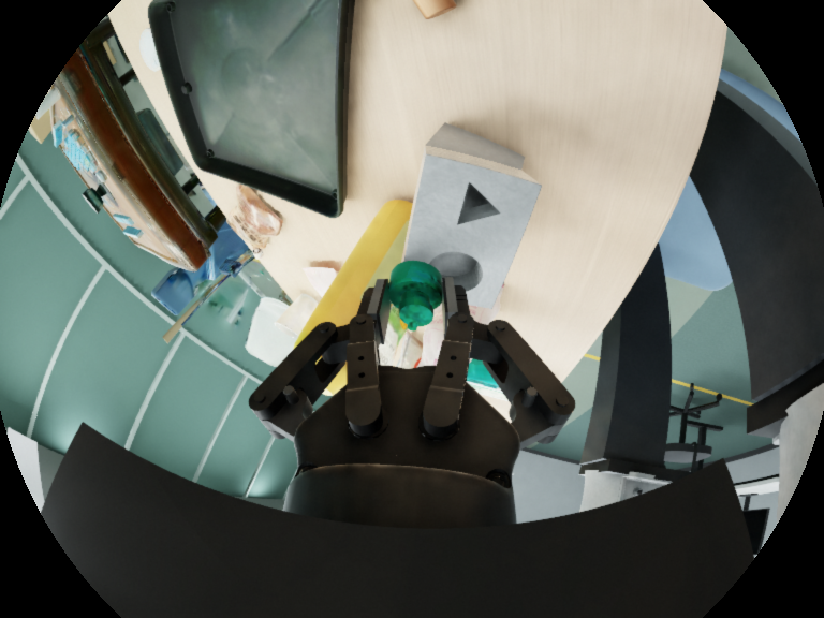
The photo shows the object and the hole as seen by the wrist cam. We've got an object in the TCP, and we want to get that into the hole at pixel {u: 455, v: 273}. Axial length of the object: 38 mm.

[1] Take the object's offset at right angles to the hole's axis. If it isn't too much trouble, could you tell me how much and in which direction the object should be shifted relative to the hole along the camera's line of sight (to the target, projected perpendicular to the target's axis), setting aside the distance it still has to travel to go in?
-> 3.5 mm away from the camera
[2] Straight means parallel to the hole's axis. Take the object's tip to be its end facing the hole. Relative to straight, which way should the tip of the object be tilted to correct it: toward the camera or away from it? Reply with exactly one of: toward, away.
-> away
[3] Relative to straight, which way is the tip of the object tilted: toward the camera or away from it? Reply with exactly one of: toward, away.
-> toward
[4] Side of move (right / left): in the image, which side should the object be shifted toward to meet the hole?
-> Right
